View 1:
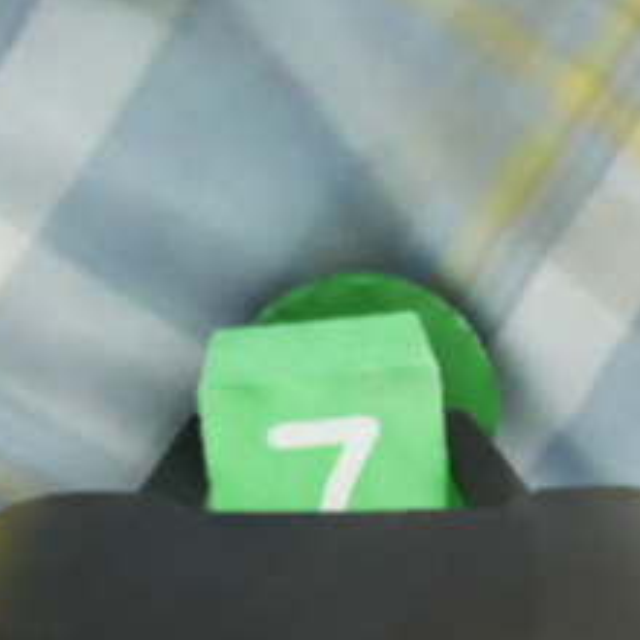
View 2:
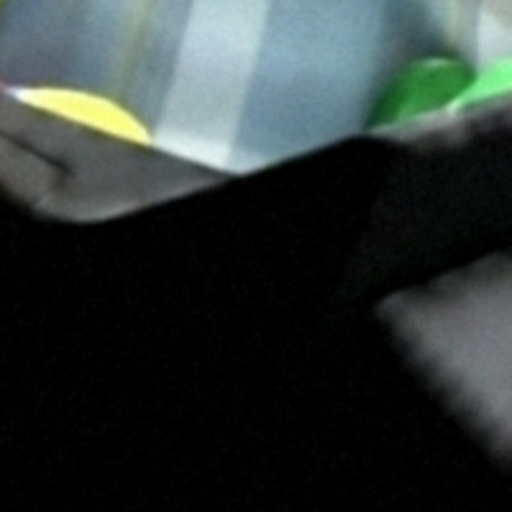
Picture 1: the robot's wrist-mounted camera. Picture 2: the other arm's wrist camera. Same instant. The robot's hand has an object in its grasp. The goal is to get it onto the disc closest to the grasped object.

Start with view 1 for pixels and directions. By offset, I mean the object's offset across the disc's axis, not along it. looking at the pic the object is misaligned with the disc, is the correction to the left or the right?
to the right

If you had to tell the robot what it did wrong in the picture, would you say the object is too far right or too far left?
I'd say it's too far left.

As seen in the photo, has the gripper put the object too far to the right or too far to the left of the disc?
It has put it too far to the left.

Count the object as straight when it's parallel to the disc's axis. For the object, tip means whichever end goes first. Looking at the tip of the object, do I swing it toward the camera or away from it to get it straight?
Toward

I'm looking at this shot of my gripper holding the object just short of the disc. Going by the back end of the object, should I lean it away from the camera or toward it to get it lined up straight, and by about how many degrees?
Away from the camera, 5°

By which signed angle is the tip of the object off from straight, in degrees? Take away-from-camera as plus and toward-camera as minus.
+5°

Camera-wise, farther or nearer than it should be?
Nearer

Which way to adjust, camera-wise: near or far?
Far.
